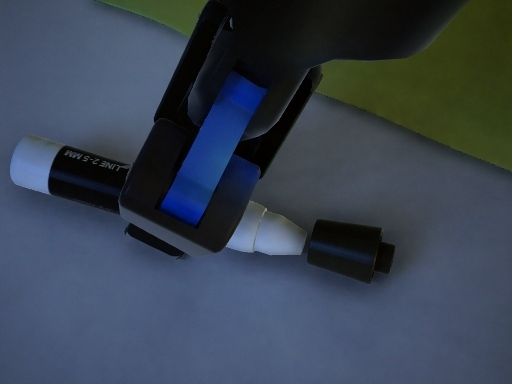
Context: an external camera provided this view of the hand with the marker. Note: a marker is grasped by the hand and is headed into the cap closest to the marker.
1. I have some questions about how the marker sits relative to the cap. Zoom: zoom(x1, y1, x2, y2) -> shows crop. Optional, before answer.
zoom(230, 170, 340, 280)
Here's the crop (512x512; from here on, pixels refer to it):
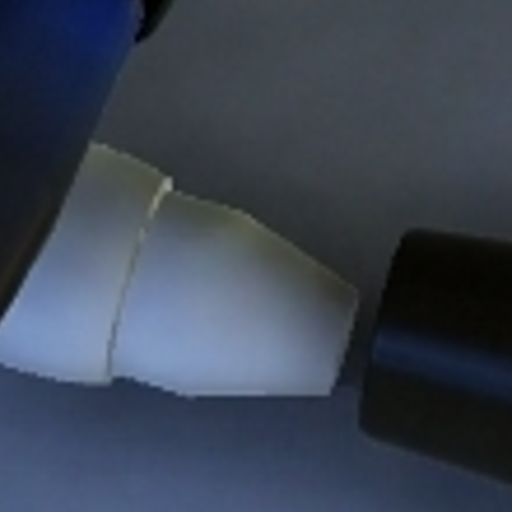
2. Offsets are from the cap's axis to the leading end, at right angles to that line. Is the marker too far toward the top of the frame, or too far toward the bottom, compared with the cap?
Too far toward the bottom
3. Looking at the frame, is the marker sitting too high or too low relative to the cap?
Too low
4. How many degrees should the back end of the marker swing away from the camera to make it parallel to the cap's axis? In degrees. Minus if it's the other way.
3
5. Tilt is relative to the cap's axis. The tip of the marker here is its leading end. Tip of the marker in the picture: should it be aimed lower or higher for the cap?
higher
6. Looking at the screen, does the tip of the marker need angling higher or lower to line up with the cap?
Higher
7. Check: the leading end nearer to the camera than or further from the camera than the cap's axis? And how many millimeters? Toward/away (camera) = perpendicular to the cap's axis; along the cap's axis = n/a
Hard to tell from this view: probably between 8 mm nearer and 5 mm further. I'd look again from closer, or from another side.
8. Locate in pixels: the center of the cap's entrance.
[386, 331]
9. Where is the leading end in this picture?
[344, 342]
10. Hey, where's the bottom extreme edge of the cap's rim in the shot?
[363, 428]
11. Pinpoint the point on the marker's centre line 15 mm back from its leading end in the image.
[152, 285]
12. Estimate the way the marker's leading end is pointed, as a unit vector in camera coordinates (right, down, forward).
[0.95, 0.28, -0.14]
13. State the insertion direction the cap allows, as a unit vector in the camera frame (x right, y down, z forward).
[0.96, 0.21, -0.20]
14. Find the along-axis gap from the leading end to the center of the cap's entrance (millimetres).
3
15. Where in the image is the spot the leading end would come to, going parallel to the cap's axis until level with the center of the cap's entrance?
[384, 351]
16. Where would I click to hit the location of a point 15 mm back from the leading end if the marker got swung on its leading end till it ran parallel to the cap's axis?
[151, 297]
